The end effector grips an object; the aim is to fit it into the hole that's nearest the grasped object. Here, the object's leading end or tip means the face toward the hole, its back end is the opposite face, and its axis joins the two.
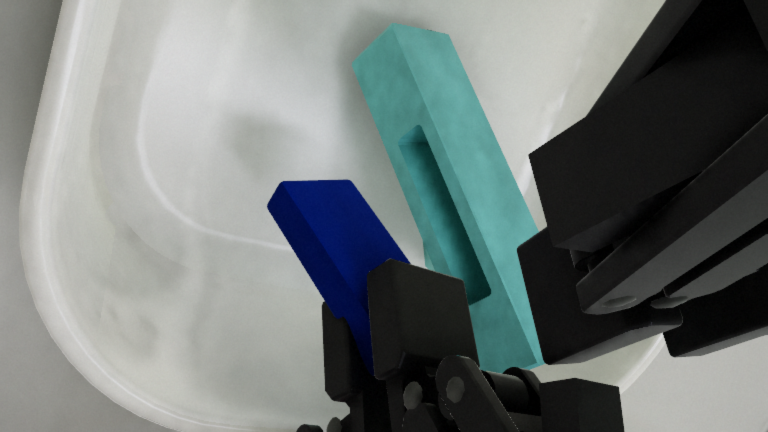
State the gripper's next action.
Turn the object 17° clockwise, as seen from its back end. Shift the object 9.3 mm up in the image and 0.5 mm away from the camera. Then guide it straight in.
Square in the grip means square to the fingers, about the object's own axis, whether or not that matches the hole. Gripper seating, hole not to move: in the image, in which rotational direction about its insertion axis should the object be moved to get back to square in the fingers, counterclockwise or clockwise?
Clockwise
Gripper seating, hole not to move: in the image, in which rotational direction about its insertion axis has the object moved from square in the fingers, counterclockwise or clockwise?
Counterclockwise
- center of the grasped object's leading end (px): (393, 262)
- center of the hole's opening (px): (442, 213)
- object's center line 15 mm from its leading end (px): (340, 270)
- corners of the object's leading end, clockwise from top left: (351, 177), (463, 332), (440, 356), (335, 202)
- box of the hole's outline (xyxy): [396, 122, 492, 307]
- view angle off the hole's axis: 39°
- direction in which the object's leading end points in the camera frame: [0.69, -0.06, 0.72]
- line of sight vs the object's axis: 44°
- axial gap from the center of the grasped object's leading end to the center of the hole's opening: 18.4 mm
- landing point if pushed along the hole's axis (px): (449, 253)
